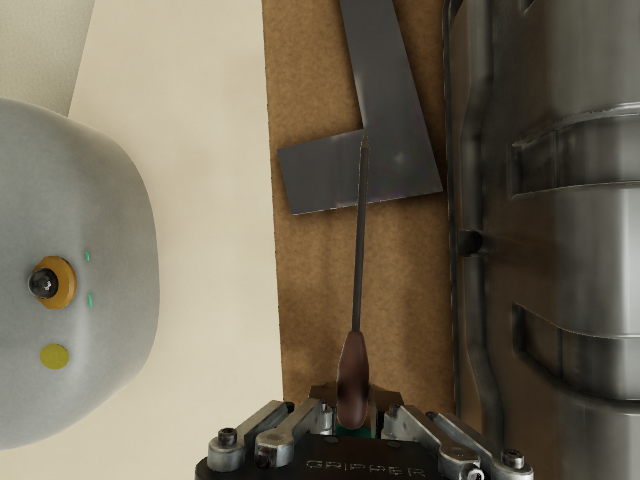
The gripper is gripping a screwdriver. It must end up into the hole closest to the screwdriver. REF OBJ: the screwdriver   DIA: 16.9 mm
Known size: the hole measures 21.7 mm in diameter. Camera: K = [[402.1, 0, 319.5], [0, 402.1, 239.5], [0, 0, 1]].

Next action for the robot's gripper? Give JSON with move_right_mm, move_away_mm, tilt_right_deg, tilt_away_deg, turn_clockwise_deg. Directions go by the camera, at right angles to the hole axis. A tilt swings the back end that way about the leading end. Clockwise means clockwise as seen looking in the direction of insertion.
{"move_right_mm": 3.1, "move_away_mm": -7.0, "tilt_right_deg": 5, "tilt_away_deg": -1, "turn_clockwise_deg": 0}

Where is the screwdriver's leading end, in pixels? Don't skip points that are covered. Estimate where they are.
(350, 424)

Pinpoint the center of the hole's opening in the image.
(355, 435)

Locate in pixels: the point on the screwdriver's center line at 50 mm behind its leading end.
(355, 334)

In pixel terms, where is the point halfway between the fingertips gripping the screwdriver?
(352, 385)

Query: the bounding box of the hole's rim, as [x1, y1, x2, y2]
[334, 424, 375, 448]

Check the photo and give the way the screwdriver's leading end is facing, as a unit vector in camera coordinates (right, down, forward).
[-0.05, 1.00, 0.05]

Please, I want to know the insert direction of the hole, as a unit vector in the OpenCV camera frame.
[-0.13, 0.99, 0.08]

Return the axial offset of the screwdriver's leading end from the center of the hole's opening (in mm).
1.8 mm

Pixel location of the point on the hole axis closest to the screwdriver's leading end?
(355, 432)

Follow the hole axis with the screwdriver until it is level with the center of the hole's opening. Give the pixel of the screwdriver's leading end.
(350, 427)
